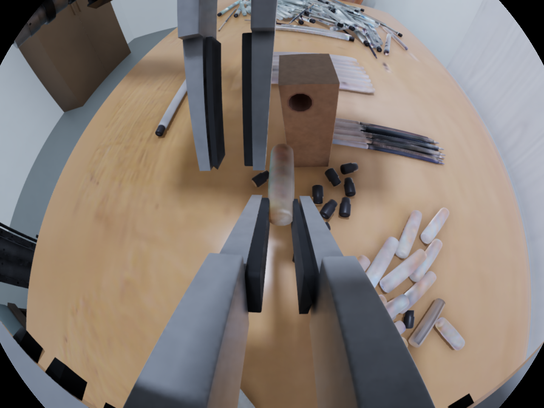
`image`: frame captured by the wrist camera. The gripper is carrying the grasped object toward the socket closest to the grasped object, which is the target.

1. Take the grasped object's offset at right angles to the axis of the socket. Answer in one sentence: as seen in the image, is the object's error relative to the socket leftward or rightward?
Its error is leftward.
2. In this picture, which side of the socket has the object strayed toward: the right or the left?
It has strayed toward the left.
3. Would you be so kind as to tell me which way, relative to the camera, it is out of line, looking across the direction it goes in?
Away from the camera
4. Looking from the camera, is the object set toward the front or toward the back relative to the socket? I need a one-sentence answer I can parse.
It is set toward the back.
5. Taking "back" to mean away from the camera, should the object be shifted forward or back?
forward
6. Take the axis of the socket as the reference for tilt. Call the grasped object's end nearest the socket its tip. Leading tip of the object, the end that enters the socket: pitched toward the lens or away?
Away
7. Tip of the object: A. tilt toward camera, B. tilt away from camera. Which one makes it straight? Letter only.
A
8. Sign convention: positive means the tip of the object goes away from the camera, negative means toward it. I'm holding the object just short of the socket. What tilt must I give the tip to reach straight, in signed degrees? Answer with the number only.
-12.0
